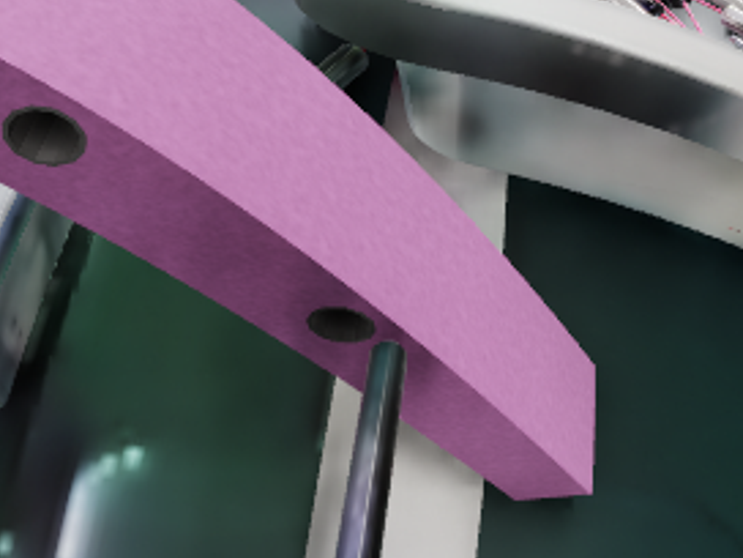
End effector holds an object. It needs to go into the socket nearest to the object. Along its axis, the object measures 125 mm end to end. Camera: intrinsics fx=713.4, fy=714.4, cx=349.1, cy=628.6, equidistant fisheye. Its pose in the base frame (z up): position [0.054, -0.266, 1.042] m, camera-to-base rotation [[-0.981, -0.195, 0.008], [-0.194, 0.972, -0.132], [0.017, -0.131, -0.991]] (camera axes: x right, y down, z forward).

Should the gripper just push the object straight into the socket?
Not yet. Tilt the object's back end 13° away from the camera, pivoting on its leading end. Move the object 7.7 mm left. Then guide it straight in.
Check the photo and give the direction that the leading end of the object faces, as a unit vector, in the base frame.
[0.05, -0.97, -0.23]
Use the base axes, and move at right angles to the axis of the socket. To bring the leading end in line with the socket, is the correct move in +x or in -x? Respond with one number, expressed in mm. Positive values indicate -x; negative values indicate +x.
-7.7
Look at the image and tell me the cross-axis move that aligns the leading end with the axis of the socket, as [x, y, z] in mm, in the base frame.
[7.7, 0.5, 0.0]
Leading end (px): (389, 349)
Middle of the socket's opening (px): (341, 325)
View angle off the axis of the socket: 58°
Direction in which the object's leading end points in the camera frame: [0.14, -0.92, 0.35]
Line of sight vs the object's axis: 47°
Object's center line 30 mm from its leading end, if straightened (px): (364, 538)
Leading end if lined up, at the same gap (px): (338, 342)
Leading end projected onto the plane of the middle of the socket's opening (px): (391, 331)
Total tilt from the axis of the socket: 13°
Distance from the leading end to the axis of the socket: 7.7 mm
